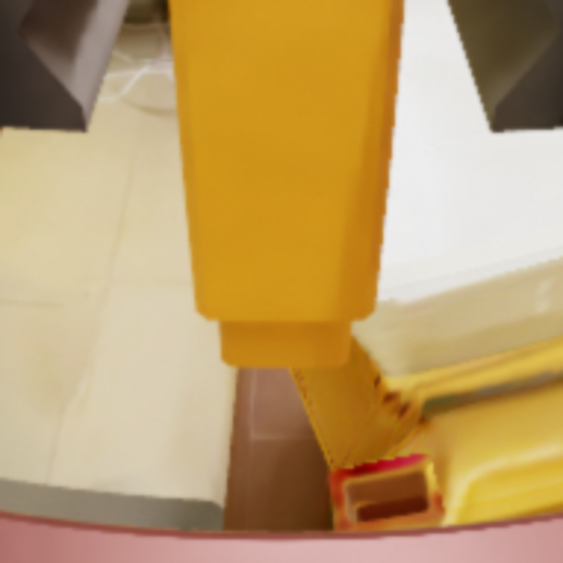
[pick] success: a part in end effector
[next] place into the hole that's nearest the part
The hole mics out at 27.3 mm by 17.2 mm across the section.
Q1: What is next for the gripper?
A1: Tilt the part's back end 12 degrees left and 10 degrees closer to the camera, pivoting on its lower end. Twist it 4 degrees counterclockwise, as seen from its back end. Shift the part 11.9 mm right and 8.4 mm closer to the camera. Then guide it straight in.
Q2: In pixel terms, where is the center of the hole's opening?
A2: [386, 495]
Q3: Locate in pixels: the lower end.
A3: [285, 337]
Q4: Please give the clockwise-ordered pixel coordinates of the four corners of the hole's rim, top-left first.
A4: [341, 478], [423, 464], [432, 511], [347, 524]
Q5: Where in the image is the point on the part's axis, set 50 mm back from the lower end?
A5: [286, 164]
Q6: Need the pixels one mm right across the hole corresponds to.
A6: 3.1
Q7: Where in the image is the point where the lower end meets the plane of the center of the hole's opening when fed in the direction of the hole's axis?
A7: [344, 484]
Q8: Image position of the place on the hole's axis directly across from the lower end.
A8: [350, 354]
